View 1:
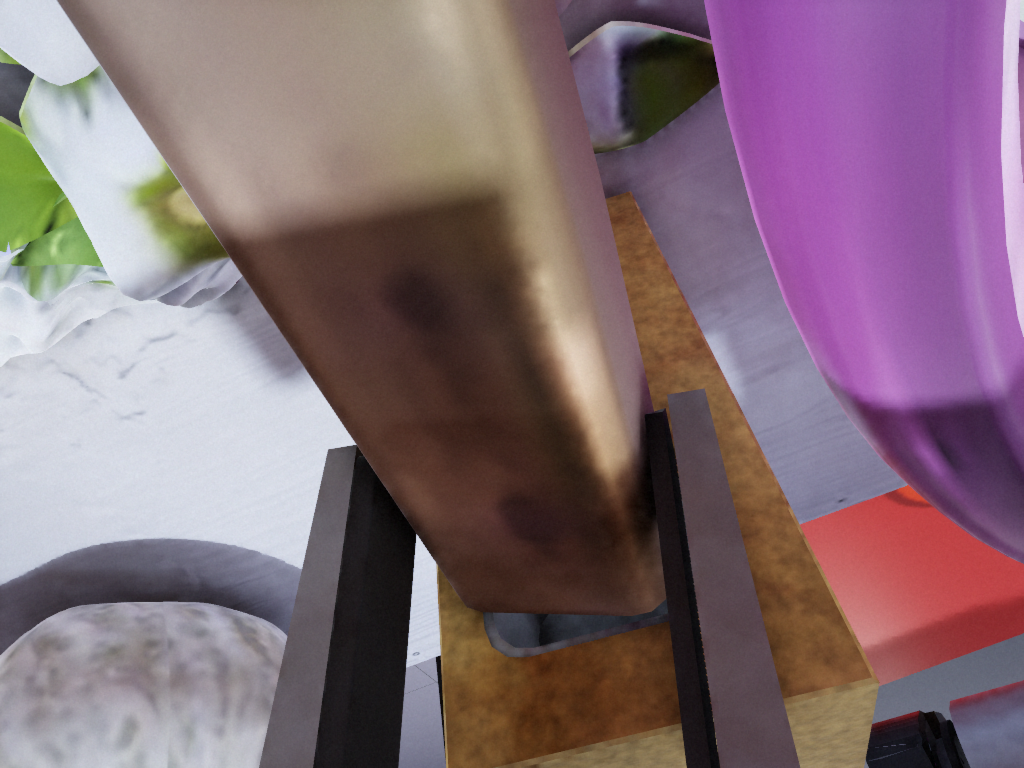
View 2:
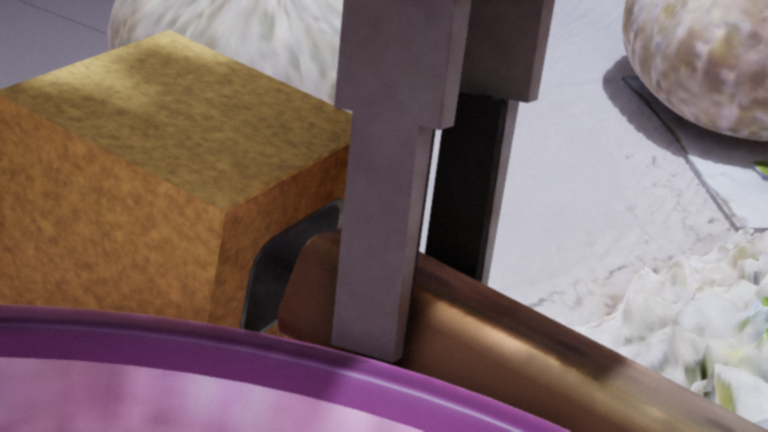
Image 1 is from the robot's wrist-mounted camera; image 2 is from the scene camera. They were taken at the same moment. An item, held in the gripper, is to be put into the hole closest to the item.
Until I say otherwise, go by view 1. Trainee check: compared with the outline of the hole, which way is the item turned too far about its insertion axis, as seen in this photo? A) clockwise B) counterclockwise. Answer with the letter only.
A
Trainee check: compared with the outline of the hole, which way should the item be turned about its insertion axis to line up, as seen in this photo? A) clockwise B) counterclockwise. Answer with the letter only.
B
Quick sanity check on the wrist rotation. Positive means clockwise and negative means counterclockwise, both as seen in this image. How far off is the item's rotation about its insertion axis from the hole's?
17°
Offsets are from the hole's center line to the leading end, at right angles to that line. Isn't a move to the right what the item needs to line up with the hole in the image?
Yes
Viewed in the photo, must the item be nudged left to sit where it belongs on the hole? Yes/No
No
